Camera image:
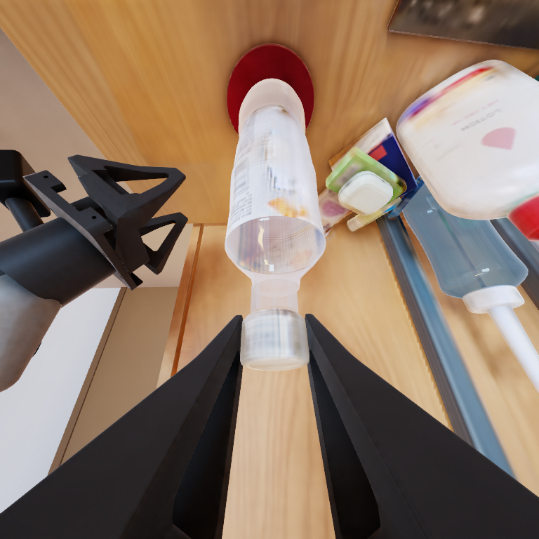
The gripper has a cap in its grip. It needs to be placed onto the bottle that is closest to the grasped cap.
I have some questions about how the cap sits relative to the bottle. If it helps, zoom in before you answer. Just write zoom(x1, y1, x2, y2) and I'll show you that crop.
zoom(220, 280, 320, 380)
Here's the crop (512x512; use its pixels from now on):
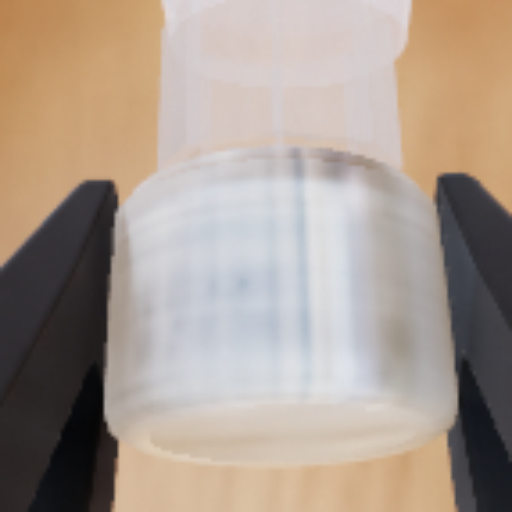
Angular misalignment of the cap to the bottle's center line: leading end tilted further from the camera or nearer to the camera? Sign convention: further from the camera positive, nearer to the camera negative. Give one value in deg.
8
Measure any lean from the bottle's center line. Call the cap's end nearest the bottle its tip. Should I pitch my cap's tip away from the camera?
No.
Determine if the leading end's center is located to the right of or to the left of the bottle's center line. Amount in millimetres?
left, 0.4 mm
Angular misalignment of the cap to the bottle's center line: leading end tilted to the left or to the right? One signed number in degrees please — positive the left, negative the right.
1
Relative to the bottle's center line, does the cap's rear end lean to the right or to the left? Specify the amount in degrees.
right, 1 degree
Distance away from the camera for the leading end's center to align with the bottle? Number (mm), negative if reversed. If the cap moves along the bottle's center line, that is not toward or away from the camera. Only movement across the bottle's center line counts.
4.8
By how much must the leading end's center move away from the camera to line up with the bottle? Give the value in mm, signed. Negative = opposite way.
4.8
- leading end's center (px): (275, 206)
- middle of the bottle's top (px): (279, 170)
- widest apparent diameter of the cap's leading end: 295 px
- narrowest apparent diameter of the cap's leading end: 119 px
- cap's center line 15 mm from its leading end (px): (280, 379)
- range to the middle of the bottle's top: 10.1 cm
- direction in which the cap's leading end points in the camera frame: [-0.01, -0.80, 0.60]
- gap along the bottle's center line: 4.8 mm
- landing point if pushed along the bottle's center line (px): (274, 155)
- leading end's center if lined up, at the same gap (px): (280, 219)
